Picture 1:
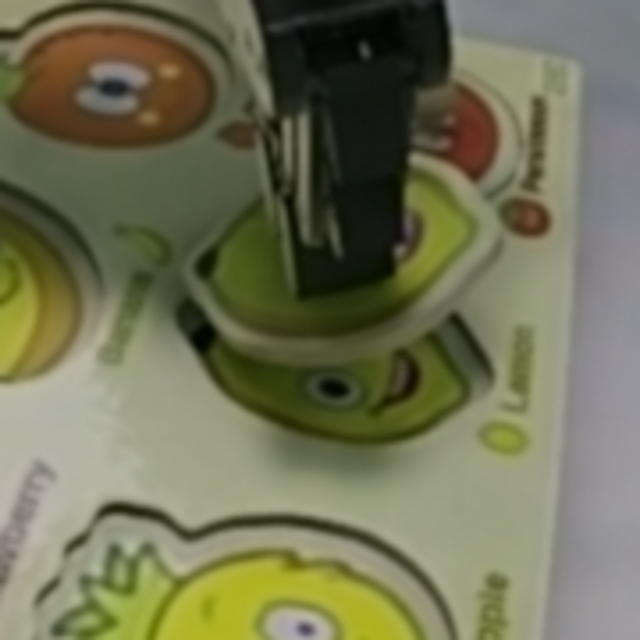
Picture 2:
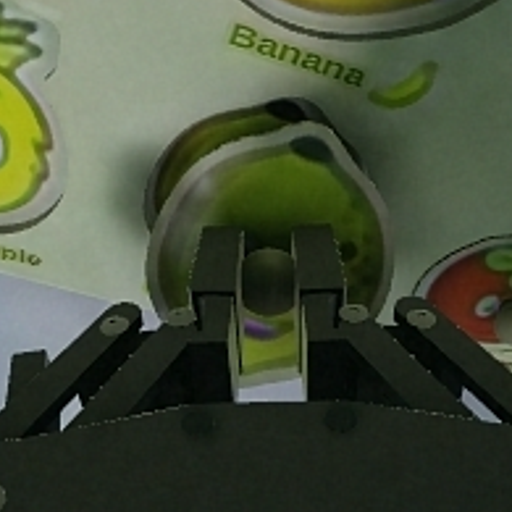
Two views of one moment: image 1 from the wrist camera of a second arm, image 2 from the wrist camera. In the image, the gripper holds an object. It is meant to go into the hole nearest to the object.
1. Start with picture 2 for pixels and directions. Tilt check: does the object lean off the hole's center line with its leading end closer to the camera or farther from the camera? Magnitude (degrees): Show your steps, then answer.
Leading end at (270, 261)
10 mm back along its center line: (270, 280)
If it were straight, that would be at (270, 299)
The difference has a component of 15.3 px closer to the camera
At about 3.58 px/mm, that's 15.3 / 3.58 = 4.3 mm
Its back end leans asin(4.3 / 10) = 25° that way, so its leading end points farther from the camera
=> 25 degrees farther
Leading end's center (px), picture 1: (344, 261)
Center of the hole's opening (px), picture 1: (337, 342)
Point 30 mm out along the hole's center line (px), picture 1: (362, 208)
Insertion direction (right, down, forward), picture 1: [0.03, 0.76, 0.65]
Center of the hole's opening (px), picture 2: (257, 210)
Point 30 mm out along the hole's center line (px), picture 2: (255, 316)
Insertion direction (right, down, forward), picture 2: [-0.05, -0.70, 0.71]
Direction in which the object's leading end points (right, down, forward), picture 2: [-0.06, -0.33, 0.94]
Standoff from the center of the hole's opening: 16.3 mm
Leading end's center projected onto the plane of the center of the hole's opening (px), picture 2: (270, 208)
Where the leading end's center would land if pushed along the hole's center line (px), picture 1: (331, 331)
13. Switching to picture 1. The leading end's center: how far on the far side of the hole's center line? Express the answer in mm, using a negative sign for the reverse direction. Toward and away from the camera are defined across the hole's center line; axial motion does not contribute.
+2.6
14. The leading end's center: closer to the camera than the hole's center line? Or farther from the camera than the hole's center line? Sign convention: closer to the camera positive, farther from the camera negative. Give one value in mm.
-2.6
